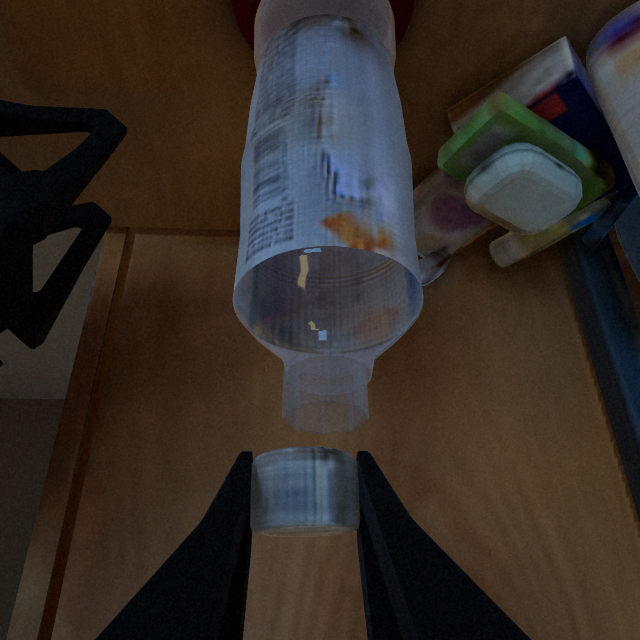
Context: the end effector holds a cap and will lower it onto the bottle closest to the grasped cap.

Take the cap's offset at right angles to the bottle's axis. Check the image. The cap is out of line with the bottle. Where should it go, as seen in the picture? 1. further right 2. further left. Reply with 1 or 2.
1
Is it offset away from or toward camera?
Away
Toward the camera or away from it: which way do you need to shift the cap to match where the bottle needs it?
Toward
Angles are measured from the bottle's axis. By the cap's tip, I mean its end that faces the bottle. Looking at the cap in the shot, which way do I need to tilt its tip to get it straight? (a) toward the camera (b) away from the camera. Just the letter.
b
